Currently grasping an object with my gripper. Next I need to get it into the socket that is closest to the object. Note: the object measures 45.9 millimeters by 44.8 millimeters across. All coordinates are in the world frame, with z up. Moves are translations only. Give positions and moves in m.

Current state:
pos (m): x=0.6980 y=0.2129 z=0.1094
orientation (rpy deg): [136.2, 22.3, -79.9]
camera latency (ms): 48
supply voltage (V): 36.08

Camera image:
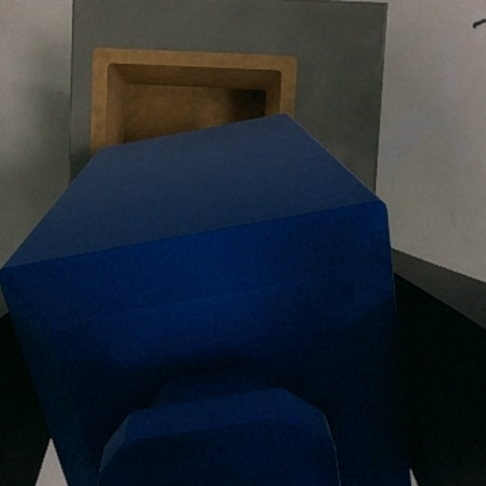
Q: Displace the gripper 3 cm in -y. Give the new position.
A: x=0.6980 y=0.1829 z=0.1094
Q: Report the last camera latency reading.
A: 48 ms
